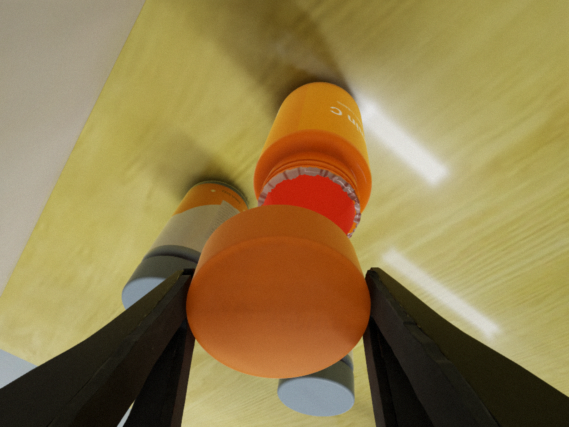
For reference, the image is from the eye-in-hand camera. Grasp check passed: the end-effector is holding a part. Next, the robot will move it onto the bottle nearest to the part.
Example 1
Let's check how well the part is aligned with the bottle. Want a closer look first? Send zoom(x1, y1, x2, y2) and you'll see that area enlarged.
zoom(120, 100, 420, 400)
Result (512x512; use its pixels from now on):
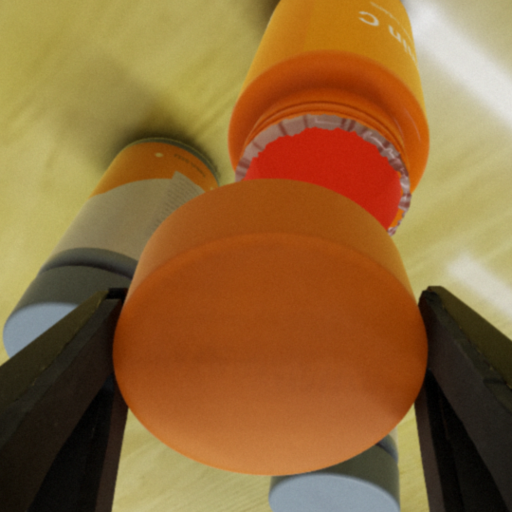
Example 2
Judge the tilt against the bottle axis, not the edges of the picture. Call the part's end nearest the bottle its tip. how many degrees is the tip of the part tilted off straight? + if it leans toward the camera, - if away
-10°
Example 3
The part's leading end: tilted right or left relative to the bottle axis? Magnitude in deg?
Left, 7°
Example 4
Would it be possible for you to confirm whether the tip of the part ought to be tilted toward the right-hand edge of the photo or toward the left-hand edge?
It ought to be tilted toward the right-hand edge.
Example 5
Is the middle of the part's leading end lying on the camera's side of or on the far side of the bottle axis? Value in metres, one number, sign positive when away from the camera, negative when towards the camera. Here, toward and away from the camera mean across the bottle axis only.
0.0023
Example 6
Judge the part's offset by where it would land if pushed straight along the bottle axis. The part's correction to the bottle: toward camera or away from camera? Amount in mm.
Toward camera, 2.3 mm.
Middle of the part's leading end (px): [271, 300]
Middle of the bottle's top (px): [321, 195]
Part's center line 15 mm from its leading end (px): [271, 357]
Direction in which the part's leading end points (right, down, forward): [-0.02, -0.44, 0.90]
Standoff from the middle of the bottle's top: 0.0320 m
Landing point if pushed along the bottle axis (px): [290, 198]
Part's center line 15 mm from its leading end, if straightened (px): [258, 367]
